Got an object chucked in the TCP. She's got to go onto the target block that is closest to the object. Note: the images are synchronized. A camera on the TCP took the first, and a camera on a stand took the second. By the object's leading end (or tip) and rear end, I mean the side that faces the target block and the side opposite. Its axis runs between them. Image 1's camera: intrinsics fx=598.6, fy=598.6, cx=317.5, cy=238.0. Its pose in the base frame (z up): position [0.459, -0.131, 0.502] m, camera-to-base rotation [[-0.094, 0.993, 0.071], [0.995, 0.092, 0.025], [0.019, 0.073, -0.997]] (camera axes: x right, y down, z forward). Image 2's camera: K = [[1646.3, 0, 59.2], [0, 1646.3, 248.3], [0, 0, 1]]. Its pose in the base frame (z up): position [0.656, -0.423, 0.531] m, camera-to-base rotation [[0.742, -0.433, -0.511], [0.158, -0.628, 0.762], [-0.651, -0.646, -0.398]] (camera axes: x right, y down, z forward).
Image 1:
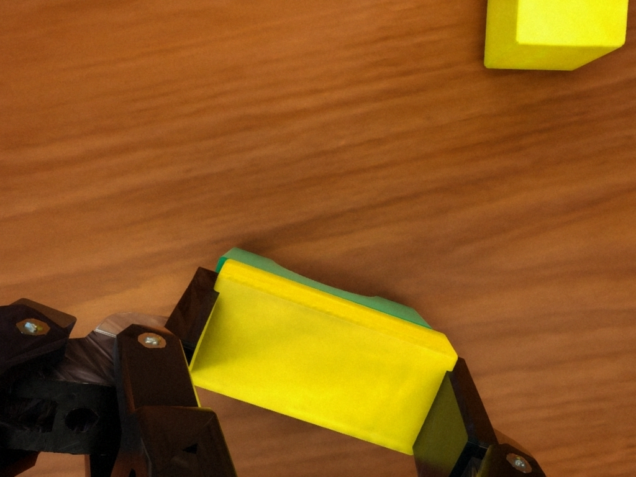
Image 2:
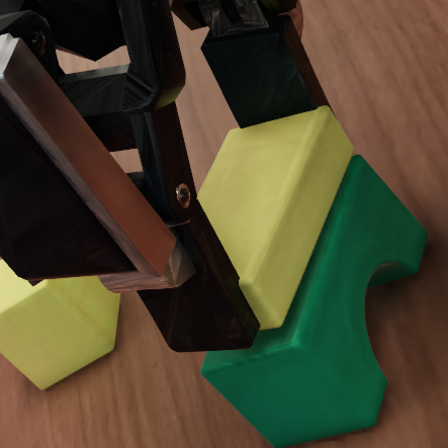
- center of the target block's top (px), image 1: x=310, y=344
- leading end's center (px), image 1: x=319, y=345
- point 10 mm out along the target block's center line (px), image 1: x=310, y=354
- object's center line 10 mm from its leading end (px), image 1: x=320, y=361
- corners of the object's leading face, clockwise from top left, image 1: x=227, y=256, x=446, y=333, x=404, y=427, x=191, y=357
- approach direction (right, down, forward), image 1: [-0.02, -0.07, 1.00]
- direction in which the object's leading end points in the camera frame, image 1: [-0.03, -0.22, 0.98]
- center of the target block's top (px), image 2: x=280, y=259
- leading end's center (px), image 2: x=269, y=245
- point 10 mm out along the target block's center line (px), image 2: x=254, y=231
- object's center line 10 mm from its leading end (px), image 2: x=248, y=213
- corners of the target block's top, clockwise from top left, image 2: x=265, y=186, x=361, y=149, x=298, y=343, x=196, y=374
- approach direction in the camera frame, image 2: [0.65, 0.65, 0.40]
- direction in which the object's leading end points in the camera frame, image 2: [0.54, 0.71, 0.45]
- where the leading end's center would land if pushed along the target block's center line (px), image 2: x=278, y=254
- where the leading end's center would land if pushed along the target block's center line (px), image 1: x=318, y=342

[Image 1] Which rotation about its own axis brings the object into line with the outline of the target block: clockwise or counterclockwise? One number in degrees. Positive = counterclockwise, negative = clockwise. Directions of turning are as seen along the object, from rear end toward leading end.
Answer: +1

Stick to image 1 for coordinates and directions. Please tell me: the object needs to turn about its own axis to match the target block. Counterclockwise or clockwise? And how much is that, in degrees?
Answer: 1 deg counterclockwise

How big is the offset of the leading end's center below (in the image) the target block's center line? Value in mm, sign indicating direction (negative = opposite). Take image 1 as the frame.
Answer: -1

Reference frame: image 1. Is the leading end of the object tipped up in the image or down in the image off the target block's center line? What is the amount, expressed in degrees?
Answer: 8 deg up

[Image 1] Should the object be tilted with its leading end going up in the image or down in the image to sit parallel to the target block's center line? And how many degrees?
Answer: 8 deg down
